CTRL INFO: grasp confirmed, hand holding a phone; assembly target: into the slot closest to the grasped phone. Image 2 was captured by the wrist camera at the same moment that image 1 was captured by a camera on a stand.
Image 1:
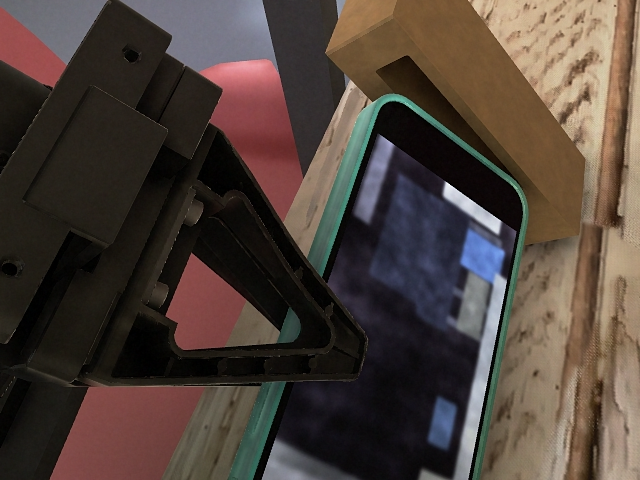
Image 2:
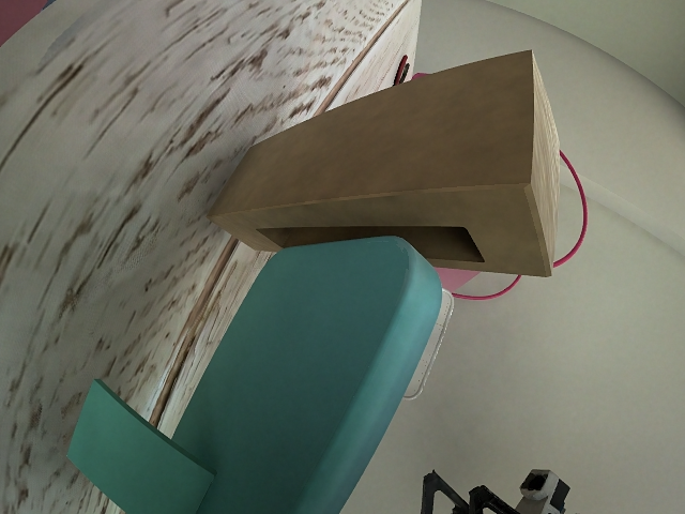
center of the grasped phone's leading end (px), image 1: (454, 144)
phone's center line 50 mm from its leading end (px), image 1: (423, 261)
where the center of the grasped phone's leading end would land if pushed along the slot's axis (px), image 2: (340, 240)
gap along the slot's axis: 4 mm

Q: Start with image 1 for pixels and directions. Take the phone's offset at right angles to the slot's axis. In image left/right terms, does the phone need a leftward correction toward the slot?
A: No

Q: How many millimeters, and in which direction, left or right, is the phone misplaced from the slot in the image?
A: 1 mm, left
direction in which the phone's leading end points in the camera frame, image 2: [0.44, -0.84, 0.32]
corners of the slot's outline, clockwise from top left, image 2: (254, 228), (464, 225), (486, 262), (281, 247)

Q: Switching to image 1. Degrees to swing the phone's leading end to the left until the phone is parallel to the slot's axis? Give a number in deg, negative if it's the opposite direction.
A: +1.9

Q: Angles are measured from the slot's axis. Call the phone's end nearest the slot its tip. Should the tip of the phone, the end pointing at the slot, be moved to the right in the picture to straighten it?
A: No
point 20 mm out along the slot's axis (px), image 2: (311, 303)
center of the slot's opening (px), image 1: (457, 137)
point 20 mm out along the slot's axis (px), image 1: (448, 179)
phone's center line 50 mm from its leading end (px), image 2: (250, 411)
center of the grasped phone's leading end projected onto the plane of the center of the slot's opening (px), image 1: (455, 136)
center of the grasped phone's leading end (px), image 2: (335, 251)
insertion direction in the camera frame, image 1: [0.28, -0.83, 0.48]

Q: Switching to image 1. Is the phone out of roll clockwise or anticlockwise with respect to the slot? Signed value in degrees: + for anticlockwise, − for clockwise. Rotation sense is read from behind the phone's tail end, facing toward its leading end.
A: +11.0

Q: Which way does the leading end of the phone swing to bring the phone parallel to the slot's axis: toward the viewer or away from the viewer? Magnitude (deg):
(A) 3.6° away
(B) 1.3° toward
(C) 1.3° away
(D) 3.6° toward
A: A

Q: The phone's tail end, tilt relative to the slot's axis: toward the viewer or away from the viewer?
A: away
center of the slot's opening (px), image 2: (339, 240)
